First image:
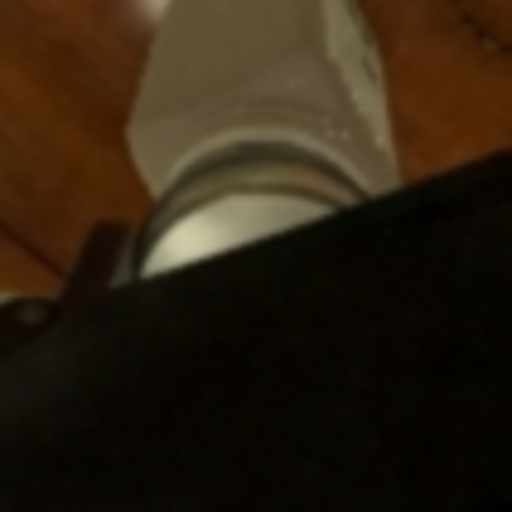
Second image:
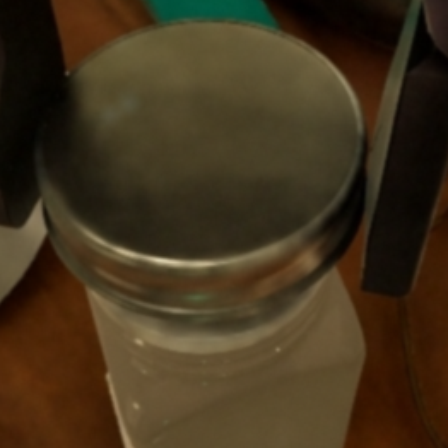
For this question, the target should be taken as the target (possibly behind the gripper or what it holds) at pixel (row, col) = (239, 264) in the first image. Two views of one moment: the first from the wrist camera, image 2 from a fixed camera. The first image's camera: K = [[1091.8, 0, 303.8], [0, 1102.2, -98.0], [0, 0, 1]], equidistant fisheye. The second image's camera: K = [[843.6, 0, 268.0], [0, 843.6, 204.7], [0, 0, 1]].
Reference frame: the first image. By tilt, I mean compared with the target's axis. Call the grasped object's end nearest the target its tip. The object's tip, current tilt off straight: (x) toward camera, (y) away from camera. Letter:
y

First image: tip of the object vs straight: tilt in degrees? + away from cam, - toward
+4°

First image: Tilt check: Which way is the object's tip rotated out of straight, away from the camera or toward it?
The tip is rotated 4° away from the camera.

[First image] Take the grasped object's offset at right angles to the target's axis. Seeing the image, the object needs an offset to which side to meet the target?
The left

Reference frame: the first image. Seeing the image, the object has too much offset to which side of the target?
The right
